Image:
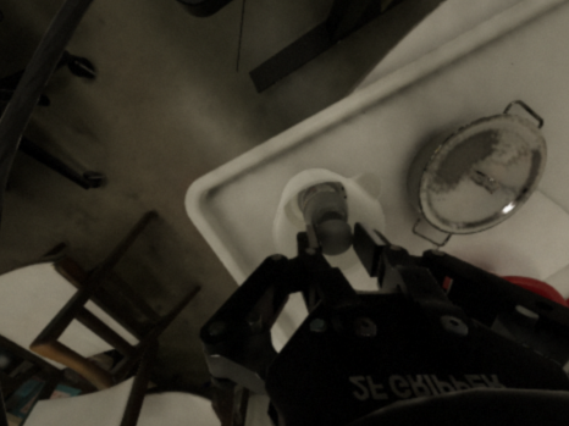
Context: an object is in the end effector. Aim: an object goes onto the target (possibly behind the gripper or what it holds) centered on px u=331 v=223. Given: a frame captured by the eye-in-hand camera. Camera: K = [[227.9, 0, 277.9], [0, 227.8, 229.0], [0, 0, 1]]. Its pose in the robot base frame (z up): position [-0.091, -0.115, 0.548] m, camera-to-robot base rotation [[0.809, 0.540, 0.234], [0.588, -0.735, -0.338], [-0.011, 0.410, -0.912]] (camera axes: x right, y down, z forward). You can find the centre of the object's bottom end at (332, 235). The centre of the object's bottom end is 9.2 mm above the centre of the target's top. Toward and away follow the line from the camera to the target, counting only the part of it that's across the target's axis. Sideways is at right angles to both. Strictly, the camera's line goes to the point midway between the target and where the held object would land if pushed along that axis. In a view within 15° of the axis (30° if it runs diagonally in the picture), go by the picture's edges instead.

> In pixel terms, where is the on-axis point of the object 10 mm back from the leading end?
(334, 244)
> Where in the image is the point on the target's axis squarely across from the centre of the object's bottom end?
(333, 228)
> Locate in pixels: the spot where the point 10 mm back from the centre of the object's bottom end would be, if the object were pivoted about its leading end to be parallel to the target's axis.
(334, 241)
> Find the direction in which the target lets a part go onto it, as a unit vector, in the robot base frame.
[0.00, 0.00, -1.00]
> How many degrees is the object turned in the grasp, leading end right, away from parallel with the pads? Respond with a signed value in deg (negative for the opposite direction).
0
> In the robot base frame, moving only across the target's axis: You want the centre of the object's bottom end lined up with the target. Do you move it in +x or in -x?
-x
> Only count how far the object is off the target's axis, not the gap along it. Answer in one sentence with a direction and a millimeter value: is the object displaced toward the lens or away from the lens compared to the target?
It is displaced 4.6 mm away from the lens.
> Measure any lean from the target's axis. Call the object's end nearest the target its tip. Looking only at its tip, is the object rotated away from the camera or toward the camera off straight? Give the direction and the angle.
Toward the camera, 13°
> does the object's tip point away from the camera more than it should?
no
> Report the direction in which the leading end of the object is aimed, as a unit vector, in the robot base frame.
[-0.16, 0.20, -0.97]
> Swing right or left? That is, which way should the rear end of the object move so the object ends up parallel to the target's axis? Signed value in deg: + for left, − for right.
-6
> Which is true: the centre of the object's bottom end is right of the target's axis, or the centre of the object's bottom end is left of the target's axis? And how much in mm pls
left, 3.4 mm
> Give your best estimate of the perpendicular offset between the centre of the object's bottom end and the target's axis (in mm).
5.7 mm
